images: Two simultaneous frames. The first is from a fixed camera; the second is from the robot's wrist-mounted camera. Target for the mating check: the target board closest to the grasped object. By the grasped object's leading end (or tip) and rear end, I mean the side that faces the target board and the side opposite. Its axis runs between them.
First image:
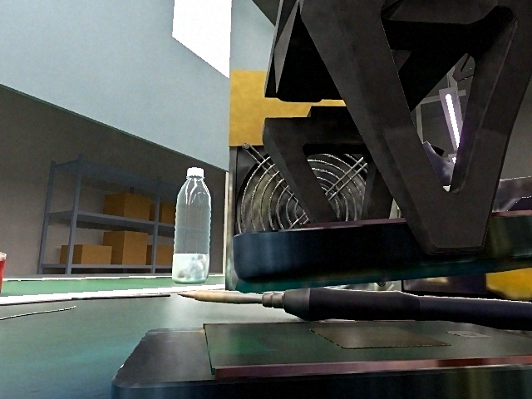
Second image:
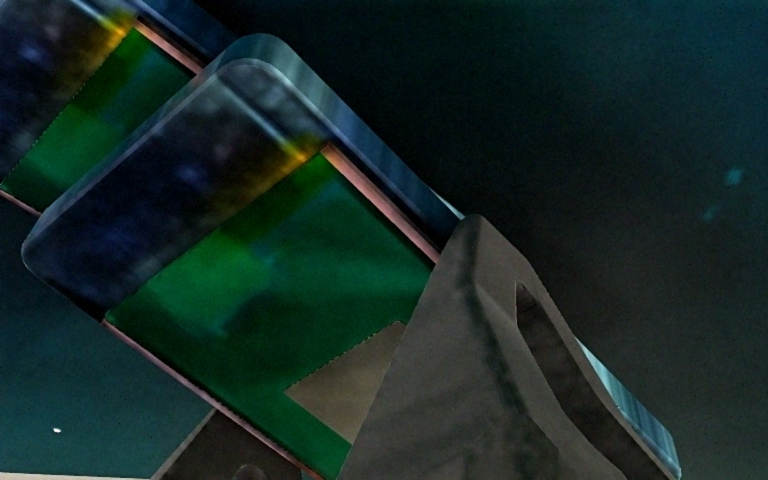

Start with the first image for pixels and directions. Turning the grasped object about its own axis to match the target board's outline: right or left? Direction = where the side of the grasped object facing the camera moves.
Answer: Right
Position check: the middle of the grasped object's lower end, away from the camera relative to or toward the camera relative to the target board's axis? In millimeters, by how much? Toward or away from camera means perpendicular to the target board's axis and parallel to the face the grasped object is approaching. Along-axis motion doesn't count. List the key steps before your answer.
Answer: The first image: leading end at (406, 276), target board at (366, 335)
The second image: leading end at (381, 329), target board at (256, 244)
Let g be the gap along the axis, d the offset away from the first image's camera, and s the offset to the right in the first image
s ≈ 12.0 mm
In the first image it looks 18.4 mm out along the axis: 0.99 g + 0.16 d - 0.01 s = 18.4
In the second image it looks 25.6 mm across the axis (right is positive): 0.83 d + 0.56 s = 25.6
Solving: g = 15.0 mm, d = 22.7 mm
Answer: Away, 22.7 mm
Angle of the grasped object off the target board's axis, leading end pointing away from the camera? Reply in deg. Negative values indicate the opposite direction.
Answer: -4
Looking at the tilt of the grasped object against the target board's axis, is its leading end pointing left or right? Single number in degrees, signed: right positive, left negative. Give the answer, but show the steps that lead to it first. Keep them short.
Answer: Leading end at (406, 276)
10 mm back along its center line: (400, 245)
If it were straight, that would be at (405, 245)
The difference has a component of 4.1 px left
At about 3.25 px/mm, that's 4.1 / 3.25 = 1.3 mm
Its rear end leans asin(1.3 / 10) = 7° that way, so its leading end points right
Answer: 7
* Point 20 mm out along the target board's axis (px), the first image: (363, 258)
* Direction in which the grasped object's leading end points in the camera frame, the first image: [0.09, 0.95, -0.29]
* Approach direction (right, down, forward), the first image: [-0.01, 0.98, -0.18]
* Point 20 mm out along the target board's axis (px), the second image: (233, 326)
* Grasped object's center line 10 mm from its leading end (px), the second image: (378, 370)
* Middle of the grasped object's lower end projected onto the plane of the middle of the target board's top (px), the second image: (388, 268)
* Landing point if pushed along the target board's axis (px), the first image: (409, 325)
